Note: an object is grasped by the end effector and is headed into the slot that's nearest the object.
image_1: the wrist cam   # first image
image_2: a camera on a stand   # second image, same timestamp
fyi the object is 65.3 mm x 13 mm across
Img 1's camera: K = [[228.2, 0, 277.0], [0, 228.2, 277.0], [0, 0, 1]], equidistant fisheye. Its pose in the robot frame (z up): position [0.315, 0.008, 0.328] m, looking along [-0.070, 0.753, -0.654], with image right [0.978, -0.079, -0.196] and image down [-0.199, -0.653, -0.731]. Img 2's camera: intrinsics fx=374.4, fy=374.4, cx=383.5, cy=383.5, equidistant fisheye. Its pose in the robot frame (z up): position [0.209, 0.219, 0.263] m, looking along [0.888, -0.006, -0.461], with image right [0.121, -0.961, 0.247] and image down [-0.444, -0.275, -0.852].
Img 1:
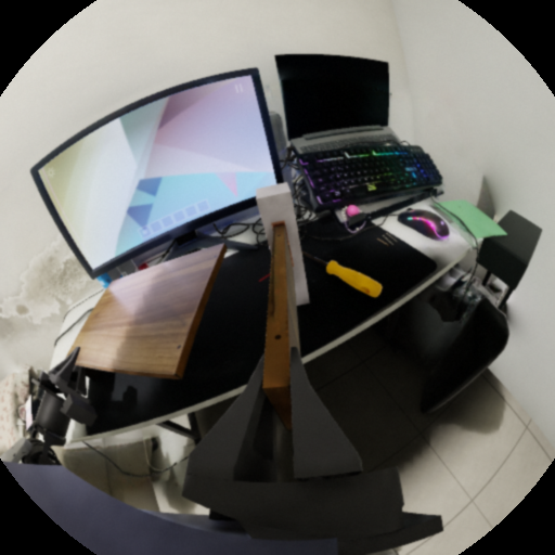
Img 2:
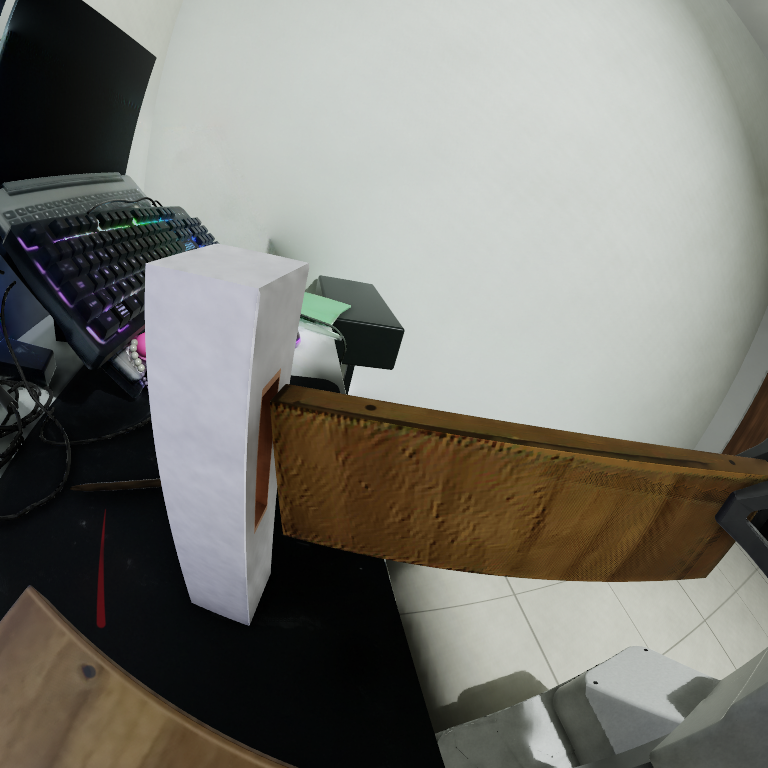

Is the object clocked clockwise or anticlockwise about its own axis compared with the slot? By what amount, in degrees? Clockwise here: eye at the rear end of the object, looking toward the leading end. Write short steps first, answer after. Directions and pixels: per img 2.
Across its leading end, its midline runs from (277, 391) to (288, 524)
Matched to the slot, that would run from (277, 391) to (288, 524)
So it's rolled about 0°
Final answer: 0°
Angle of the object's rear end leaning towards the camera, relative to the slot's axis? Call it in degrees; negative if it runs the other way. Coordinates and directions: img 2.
9
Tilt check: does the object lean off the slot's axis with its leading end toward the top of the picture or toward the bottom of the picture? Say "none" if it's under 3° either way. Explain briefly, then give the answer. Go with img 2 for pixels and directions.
Leading end at (282, 467)
50 mm back along its center line: (414, 495)
If it were straight, that would be at (410, 504)
The difference has a component of 9.8 px toward the top of the picture
At about 2.7 px/mm, that's 9.8 / 2.7 = 3.6 mm
Its rear end leans asin(3.6 / 50) = 4° that way, so its leading end points toward the bottom of the picture
Final answer: down
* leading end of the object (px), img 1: (284, 249)
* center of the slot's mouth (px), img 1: (283, 246)
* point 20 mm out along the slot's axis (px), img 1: (285, 255)
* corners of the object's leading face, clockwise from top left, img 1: (273, 226), (284, 224), (293, 270), (283, 272)
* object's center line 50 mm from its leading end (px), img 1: (284, 269)
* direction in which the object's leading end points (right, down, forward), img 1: [0.01, -0.54, 0.84]
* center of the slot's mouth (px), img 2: (264, 461)
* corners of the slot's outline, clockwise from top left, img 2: (279, 376), (267, 505), (254, 529), (262, 396)
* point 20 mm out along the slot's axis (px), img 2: (314, 477)
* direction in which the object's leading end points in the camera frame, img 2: [-0.98, -0.16, 0.12]
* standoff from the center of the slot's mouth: 7.5 mm
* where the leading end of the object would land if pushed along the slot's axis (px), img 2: (264, 461)
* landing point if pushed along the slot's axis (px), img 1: (283, 246)
